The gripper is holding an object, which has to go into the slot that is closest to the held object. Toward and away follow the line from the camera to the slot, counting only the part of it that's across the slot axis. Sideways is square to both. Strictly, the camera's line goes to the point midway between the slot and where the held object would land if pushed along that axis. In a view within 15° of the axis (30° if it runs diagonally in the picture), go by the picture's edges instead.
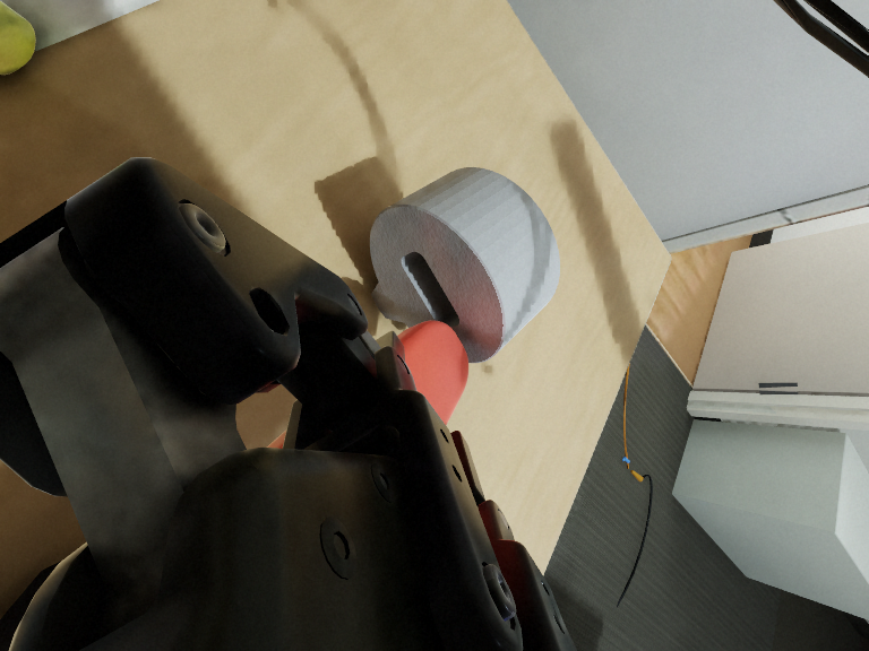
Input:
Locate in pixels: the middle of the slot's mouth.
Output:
(429, 291)
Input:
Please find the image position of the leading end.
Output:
(447, 343)
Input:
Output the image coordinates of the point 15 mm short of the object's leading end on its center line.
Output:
(433, 360)
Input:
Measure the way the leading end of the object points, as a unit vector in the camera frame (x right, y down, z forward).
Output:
[0.42, -0.46, 0.78]
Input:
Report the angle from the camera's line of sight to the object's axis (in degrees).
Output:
39
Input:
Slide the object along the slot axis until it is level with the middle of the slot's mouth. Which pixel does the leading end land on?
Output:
(458, 333)
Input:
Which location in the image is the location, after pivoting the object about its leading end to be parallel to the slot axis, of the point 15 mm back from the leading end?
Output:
(424, 363)
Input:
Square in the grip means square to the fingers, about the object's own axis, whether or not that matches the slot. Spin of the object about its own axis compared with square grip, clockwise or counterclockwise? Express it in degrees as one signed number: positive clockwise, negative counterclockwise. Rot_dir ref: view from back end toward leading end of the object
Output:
0
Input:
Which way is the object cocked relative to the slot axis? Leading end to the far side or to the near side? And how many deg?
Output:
22 degrees to the far side
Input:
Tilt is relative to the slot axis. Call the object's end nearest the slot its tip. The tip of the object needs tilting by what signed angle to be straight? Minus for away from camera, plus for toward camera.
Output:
+22°
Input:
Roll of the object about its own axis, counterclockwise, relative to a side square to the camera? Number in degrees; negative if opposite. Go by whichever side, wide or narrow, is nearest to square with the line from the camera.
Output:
-26
